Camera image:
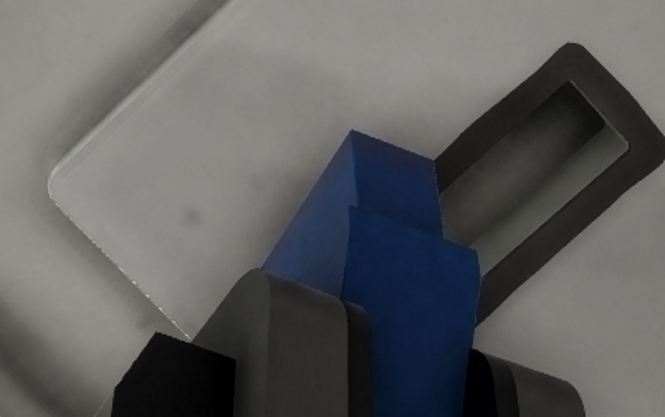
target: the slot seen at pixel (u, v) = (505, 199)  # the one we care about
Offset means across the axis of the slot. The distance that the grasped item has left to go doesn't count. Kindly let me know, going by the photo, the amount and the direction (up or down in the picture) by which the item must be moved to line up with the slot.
Up, 1 mm
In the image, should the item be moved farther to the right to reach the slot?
Yes
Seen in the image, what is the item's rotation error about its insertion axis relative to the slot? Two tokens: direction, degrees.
anticlockwise 21
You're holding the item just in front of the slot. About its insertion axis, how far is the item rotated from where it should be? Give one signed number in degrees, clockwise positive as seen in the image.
-21°
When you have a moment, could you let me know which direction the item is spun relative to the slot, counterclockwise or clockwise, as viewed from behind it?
Counterclockwise
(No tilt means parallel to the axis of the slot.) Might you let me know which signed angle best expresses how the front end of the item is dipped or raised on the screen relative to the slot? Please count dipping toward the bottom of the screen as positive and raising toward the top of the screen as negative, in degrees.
-29°
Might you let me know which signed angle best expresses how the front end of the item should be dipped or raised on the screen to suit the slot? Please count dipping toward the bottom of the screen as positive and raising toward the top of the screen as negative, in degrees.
+29°
